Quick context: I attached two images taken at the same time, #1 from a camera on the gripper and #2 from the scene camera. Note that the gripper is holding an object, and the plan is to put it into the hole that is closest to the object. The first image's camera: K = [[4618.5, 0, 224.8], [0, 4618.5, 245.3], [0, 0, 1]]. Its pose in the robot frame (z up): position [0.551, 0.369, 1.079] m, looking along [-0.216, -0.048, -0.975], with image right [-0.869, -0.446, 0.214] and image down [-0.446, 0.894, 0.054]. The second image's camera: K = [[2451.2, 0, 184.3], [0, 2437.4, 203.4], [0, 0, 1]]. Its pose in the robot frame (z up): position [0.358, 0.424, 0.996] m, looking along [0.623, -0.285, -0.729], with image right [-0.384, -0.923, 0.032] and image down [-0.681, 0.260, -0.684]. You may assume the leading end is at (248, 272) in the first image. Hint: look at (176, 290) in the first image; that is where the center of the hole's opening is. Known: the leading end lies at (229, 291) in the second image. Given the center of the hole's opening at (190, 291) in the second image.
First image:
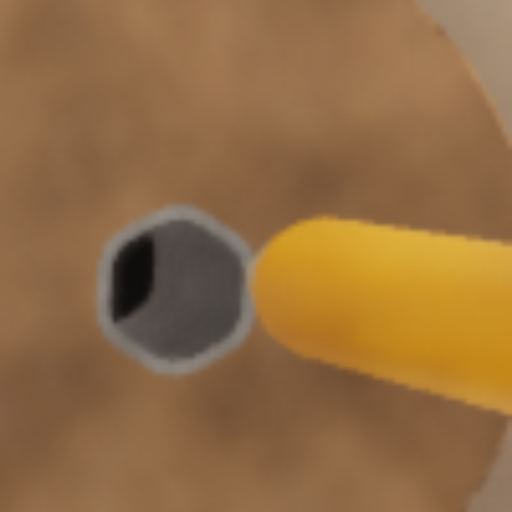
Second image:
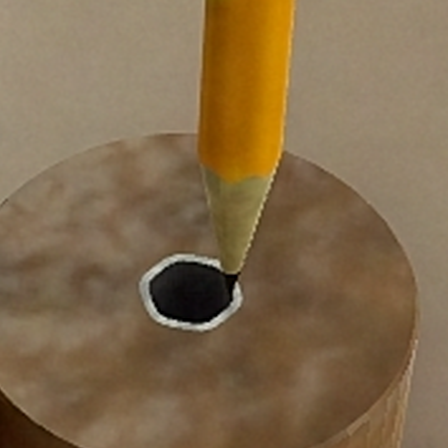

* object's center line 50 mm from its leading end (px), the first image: (473, 320)
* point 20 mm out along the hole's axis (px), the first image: (254, 314)
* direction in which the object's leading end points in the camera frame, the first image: [-0.20, -0.04, 0.98]
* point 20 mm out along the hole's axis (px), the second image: (198, 143)
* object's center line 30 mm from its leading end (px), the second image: (246, 53)
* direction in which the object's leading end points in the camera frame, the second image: [-0.03, 0.70, 0.71]
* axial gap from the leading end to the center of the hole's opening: 2.0 mm
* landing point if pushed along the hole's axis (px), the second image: (228, 305)
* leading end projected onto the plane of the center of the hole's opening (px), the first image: (240, 270)
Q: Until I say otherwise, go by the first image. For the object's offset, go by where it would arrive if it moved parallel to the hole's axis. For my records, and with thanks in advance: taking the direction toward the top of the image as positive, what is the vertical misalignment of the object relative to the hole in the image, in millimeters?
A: +1.1 mm
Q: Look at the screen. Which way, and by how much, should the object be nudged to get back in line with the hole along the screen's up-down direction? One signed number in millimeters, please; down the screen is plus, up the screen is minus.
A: +1.1 mm
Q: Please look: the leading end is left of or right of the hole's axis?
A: right
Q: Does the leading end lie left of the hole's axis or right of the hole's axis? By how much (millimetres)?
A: right, 3.7 mm
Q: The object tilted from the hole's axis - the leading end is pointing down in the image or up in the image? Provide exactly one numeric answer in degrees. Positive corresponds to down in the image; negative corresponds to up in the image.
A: 1.0
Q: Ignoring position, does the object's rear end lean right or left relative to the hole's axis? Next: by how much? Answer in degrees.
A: left, 0.7 degrees
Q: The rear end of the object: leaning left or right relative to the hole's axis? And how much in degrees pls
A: left, 0.7 degrees
